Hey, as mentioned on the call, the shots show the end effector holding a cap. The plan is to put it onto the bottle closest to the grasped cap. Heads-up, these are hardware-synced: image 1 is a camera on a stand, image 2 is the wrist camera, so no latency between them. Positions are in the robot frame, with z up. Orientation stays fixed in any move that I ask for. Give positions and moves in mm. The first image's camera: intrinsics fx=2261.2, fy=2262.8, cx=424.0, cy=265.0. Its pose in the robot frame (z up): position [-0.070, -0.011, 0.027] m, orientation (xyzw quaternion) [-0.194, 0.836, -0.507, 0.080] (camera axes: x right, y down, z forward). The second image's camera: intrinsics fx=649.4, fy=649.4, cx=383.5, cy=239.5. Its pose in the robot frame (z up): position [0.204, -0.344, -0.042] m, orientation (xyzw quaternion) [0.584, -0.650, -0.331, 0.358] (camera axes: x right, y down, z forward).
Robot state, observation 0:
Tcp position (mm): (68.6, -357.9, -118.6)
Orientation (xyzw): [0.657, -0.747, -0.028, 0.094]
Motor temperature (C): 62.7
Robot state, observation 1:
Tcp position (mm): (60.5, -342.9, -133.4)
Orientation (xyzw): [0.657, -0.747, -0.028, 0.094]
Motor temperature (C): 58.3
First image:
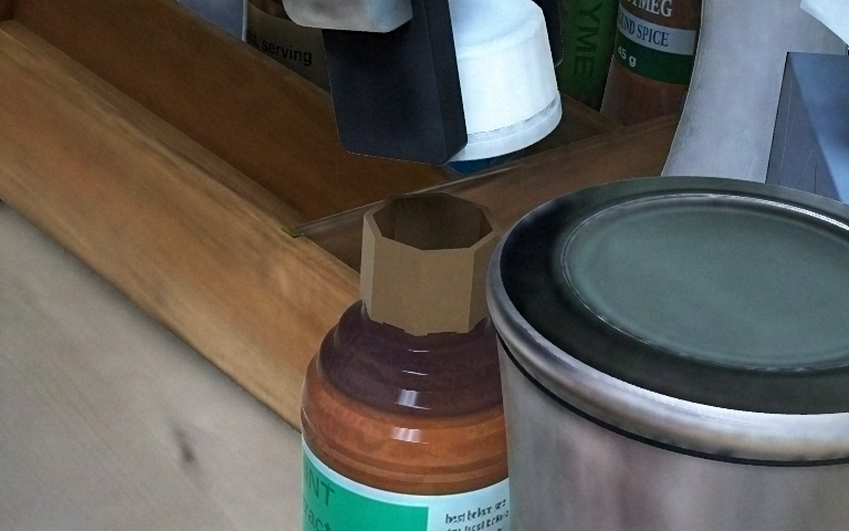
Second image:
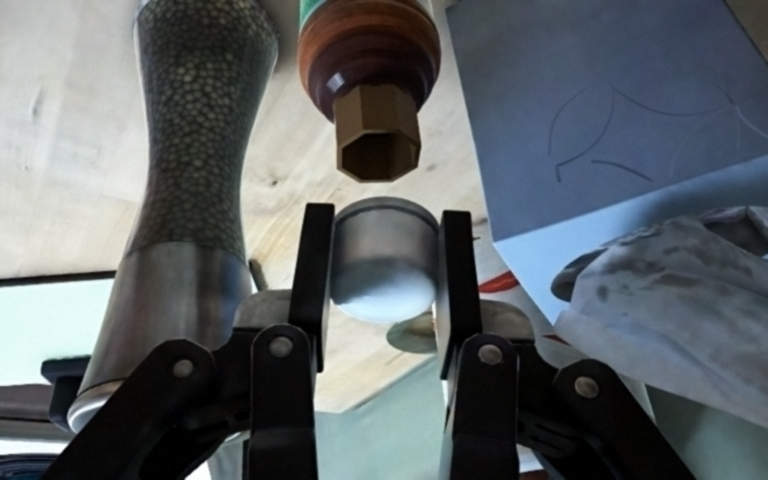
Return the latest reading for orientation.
[0.657, -0.747, -0.028, 0.094]
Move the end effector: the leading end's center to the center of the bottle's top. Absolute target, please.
(67.2, -343.3, -154.7)
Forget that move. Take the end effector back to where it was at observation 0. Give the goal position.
(68.6, -357.9, -118.6)
